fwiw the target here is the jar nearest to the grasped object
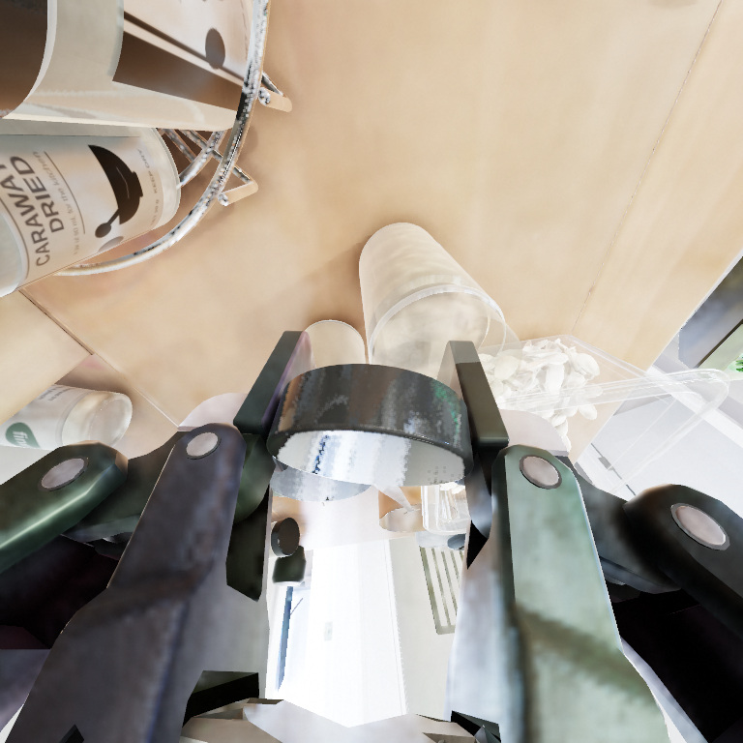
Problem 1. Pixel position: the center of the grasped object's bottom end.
(373, 415)
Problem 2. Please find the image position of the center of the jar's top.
(448, 379)
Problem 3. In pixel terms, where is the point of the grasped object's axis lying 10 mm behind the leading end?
(368, 455)
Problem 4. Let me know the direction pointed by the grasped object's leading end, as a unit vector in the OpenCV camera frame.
[0.10, -0.83, 0.56]
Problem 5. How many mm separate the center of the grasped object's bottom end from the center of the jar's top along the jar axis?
8.8 mm
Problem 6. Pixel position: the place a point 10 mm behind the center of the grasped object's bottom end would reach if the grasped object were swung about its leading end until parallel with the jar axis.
(376, 450)
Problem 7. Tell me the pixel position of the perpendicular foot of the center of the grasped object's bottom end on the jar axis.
(459, 404)
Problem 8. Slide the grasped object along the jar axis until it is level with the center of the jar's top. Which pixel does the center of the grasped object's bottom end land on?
(370, 389)
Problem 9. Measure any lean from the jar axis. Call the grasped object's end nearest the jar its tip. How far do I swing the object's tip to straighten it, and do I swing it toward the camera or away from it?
11°, away from the camera
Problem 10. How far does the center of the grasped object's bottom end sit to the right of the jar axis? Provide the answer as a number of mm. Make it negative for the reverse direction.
-21.3
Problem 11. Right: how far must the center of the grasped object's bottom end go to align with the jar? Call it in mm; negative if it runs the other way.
+21.3
